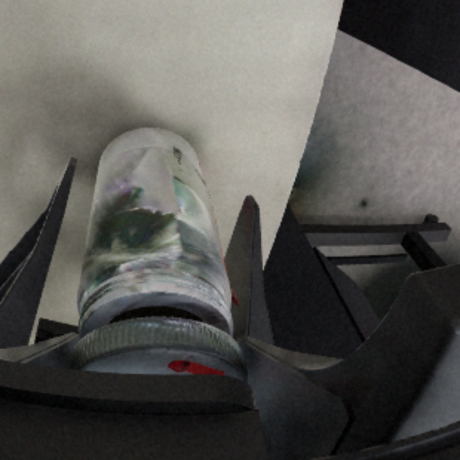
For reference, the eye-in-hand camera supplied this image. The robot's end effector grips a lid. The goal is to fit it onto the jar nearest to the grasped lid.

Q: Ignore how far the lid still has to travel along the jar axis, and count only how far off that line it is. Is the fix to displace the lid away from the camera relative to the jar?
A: No
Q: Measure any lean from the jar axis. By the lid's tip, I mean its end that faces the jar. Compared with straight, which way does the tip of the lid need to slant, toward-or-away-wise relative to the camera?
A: Away from the camera
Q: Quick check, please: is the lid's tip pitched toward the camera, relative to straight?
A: Yes
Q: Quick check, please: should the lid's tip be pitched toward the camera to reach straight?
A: No
